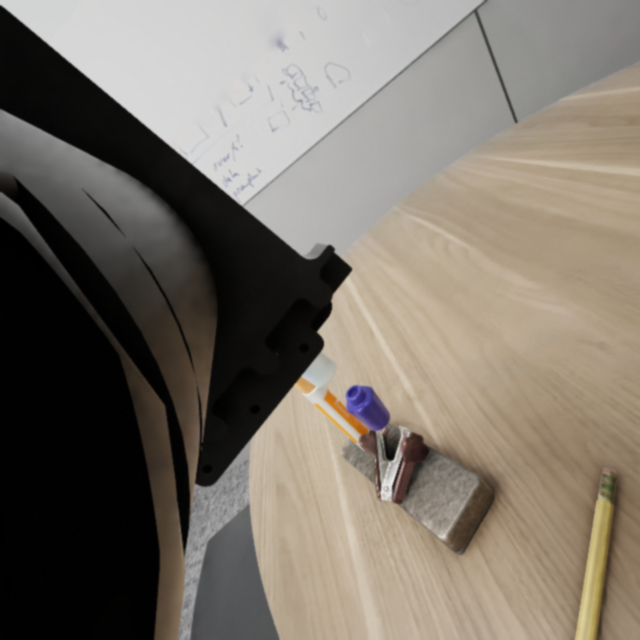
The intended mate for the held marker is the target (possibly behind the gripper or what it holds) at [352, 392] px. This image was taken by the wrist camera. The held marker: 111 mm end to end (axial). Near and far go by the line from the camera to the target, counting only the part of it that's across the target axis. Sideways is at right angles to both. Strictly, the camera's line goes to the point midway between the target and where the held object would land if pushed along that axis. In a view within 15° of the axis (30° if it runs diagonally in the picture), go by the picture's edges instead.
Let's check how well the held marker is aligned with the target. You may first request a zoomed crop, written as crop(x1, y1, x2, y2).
crop(280, 340, 380, 440)
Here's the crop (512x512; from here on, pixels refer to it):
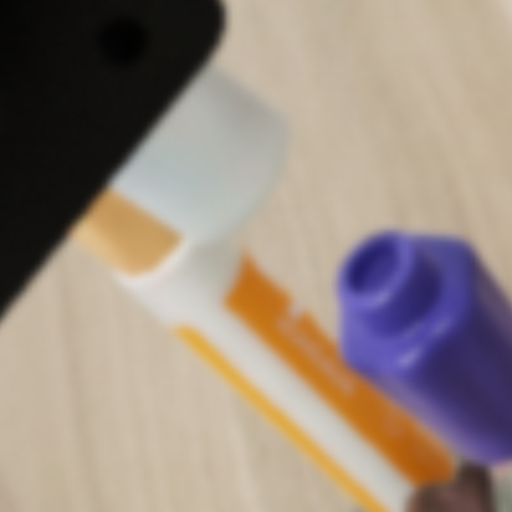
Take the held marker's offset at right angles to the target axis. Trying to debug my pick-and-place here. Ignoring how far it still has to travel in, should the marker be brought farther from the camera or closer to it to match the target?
Closer
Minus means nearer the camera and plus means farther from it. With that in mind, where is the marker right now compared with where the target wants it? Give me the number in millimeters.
+7.0 mm
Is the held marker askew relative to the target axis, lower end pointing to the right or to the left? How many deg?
Right, 9.7 deg
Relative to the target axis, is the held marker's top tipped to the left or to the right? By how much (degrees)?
Left, 9.7 deg
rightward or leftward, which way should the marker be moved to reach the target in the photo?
rightward
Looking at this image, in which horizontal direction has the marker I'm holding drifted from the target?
To the left.
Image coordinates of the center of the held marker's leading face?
(236, 174)
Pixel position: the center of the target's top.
(372, 267)
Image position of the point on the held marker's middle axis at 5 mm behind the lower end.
(203, 151)
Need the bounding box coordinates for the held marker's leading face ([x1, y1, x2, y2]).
[182, 105, 291, 245]
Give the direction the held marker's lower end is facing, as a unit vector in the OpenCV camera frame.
[0.73, 0.56, 0.40]
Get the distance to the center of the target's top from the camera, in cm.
20.1 cm
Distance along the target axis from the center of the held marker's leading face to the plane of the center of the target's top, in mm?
16.9 mm
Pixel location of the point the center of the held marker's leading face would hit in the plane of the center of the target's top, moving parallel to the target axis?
(322, 262)
